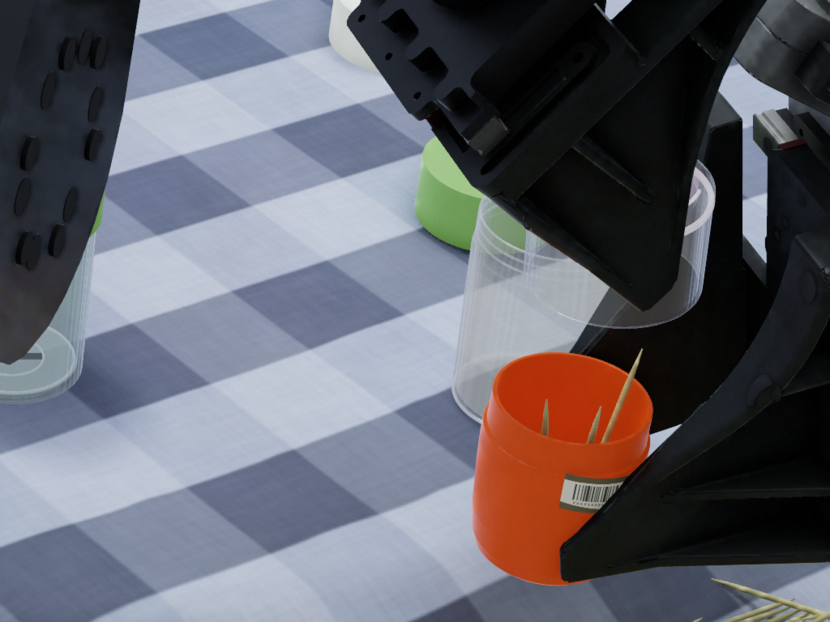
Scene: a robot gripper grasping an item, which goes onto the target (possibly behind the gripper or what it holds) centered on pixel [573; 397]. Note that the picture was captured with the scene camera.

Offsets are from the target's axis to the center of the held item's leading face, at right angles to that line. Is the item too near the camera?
No
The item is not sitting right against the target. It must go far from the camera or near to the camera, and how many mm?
Near to the camera, by 2.8 mm.
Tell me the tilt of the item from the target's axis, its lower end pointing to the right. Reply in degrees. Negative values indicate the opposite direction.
4
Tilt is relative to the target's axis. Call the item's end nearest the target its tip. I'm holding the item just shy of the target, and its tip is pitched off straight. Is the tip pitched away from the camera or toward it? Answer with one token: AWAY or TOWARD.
AWAY
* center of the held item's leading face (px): [612, 278]
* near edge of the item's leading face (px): [603, 328]
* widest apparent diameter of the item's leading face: 179 px
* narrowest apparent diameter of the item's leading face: 98 px
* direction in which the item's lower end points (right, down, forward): [-0.05, 0.83, 0.56]
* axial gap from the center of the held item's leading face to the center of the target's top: 38.1 mm
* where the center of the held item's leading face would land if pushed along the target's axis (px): [589, 395]
